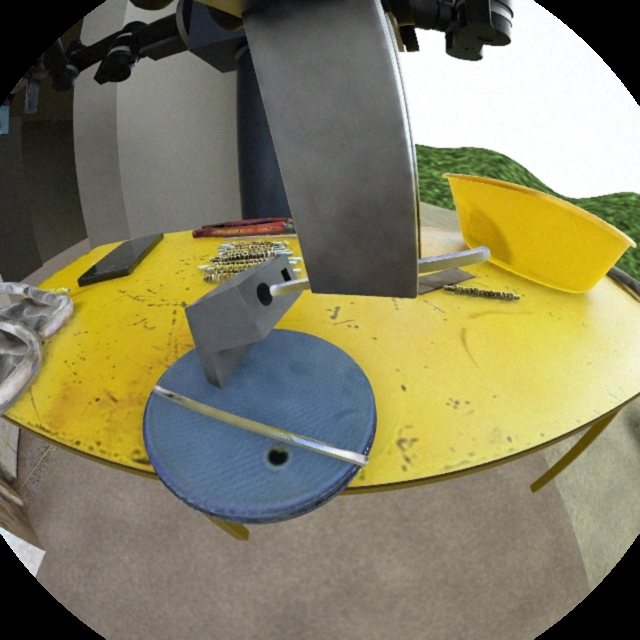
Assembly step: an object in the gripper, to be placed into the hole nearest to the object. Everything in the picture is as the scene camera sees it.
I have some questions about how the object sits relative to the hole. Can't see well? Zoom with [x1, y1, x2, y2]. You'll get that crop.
[230, 250, 340, 360]
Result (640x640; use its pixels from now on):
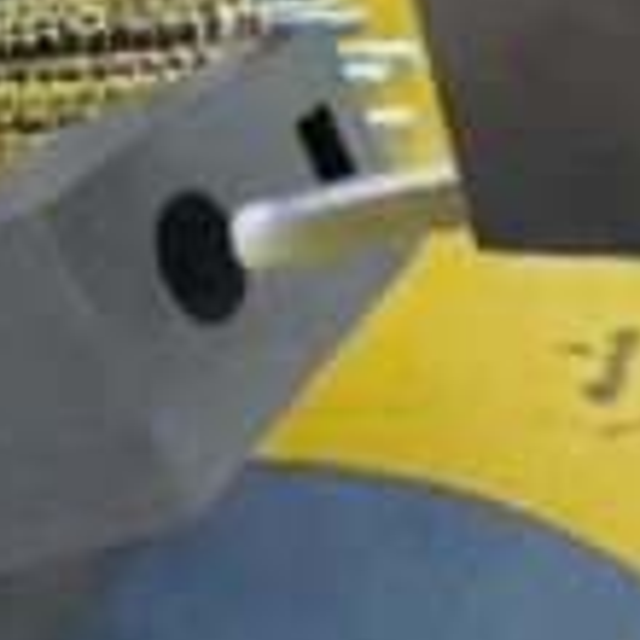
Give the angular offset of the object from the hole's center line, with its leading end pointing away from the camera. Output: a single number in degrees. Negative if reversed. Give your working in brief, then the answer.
If it were straight, the object would be seen about 58° from end-on
It's seen about 53° from end-on
Its tail end leans 58 - 53 = 5° closer to the camera, so its leading end points farther from the camera
Answer: 5
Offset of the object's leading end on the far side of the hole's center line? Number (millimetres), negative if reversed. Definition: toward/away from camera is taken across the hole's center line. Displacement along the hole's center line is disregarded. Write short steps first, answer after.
Leading end at (243, 241), hole at (202, 257)
Gap along the axis ≈ 4.4 mm
Pushed straight in, it lands at (173, 265)
Its miss has a component of 30.1 px closer to the camera
Scale that way ≈ 10.82 px/mm
Offset = 30.1 / 10.82 = 2.8 mm
Answer: -2.8
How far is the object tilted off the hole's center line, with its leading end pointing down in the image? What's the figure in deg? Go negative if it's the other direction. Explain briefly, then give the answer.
Leading end at (243, 241)
10 mm back along its center line: (414, 207)
If it were straight, that would be at (416, 181)
The difference has a component of 23.9 px down in the image
At about 21.55 px/mm, that's 23.9 / 21.55 = 1.1 mm
Its tail end leans asin(1.1 / 10) = 6° that way, so its leading end points up in the image
Answer: -6
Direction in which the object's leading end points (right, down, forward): [-0.88, 0.10, 0.46]
